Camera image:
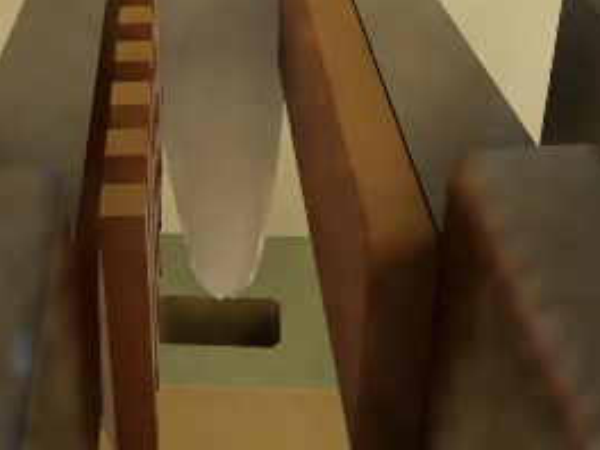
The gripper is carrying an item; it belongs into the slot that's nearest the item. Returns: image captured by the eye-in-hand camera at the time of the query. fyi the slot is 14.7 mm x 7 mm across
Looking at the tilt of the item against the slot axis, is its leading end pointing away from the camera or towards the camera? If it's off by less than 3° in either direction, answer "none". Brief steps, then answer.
Leading end at (225,289)
20 mm back along its center line: (220,97)
If it were straight, that would be at (220,108)
The difference has a component of 11.9 px away from the camera
At about 6.9 px/mm, that's 11.9 / 6.9 = 1.7 mm
Its back end leans asin(1.7 / 20) = 5° that way, so its leading end points towards the camera
So: towards

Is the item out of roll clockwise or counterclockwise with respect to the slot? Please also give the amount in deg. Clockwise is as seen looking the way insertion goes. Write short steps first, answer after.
Across its leading end, its midline runs from (201,291) to (249,287)
Matched to the slot, that would run from (201,288) to (249,290)
So it's rolled about 8° counterclockwise
So: counterclockwise, 8°

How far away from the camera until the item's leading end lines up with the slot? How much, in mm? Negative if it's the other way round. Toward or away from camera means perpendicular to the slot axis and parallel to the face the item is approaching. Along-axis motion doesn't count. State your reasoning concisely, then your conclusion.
Leading end at (225,289), slot at (216,320)
Gap along the axis ≈ 19.5 mm
Pushed straight in, it lands at (229,436)
Its miss has a component of 116.1 px towards the camera
Scale that way ≈ 7.98 px/mm
Offset = 116.1 / 7.98 = 14.5 mm
So: +14.5

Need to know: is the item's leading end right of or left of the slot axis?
right

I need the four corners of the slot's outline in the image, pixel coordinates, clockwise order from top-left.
(157,295), (280,298), (280,348), (149,343)

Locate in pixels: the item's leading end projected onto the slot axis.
(212,184)
